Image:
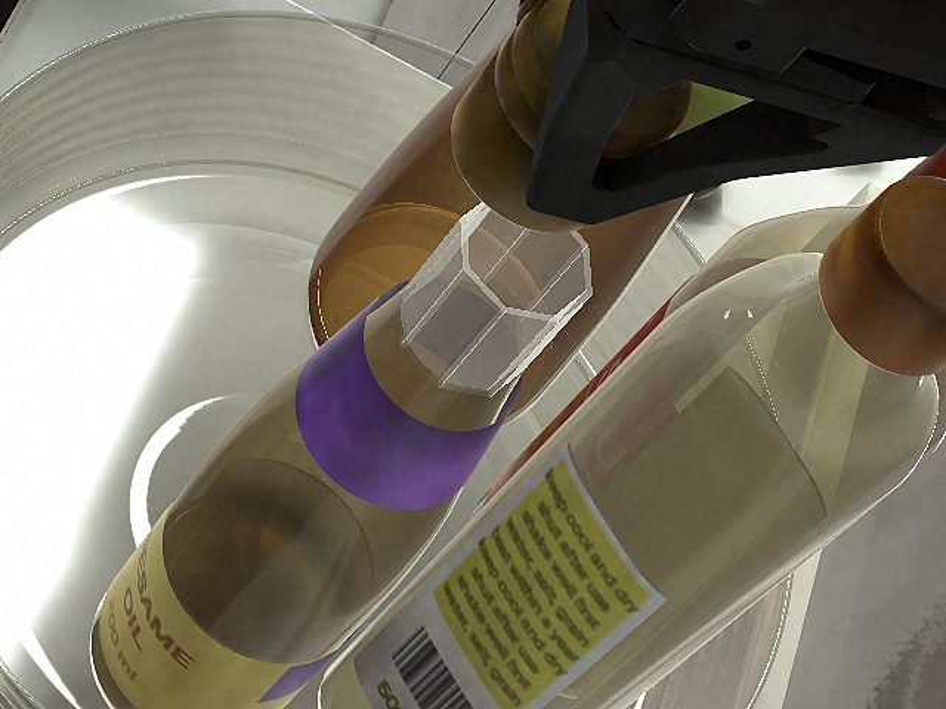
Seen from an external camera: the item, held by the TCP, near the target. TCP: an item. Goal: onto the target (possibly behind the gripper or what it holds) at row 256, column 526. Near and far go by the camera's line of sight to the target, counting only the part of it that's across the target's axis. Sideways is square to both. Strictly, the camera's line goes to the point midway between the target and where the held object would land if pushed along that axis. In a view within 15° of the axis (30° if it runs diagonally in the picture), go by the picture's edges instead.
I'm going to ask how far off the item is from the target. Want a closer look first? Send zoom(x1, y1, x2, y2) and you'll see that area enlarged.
zoom(250, 0, 740, 490)
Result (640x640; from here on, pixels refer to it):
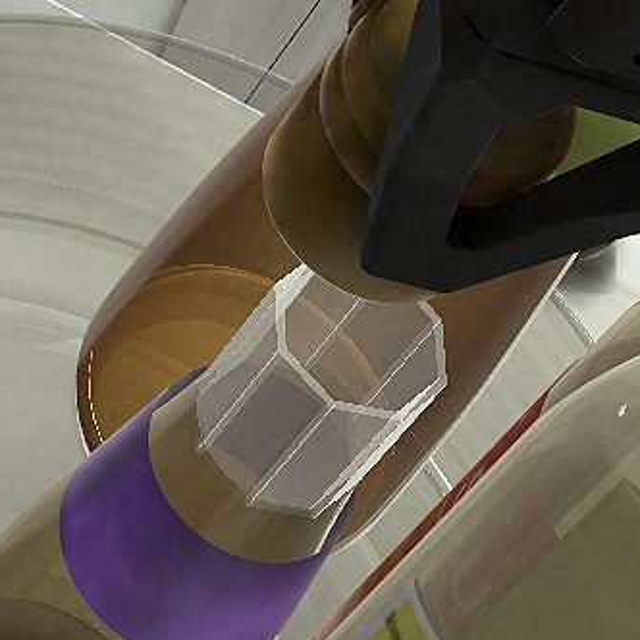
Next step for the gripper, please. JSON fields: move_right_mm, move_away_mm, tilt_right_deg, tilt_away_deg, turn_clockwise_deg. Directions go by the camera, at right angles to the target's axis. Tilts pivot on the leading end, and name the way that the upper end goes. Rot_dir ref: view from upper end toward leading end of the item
{"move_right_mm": 11.2, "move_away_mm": -12.9, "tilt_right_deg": -1, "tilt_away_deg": 0, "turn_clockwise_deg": 0}
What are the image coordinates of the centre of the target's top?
(361, 334)
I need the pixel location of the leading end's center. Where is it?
(367, 204)
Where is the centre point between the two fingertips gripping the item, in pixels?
(394, 169)
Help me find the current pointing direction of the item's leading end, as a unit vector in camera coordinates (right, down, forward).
[-0.41, 0.46, 0.79]
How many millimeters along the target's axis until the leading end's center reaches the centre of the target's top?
7.9 mm
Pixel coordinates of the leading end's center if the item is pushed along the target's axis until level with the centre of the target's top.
(344, 232)
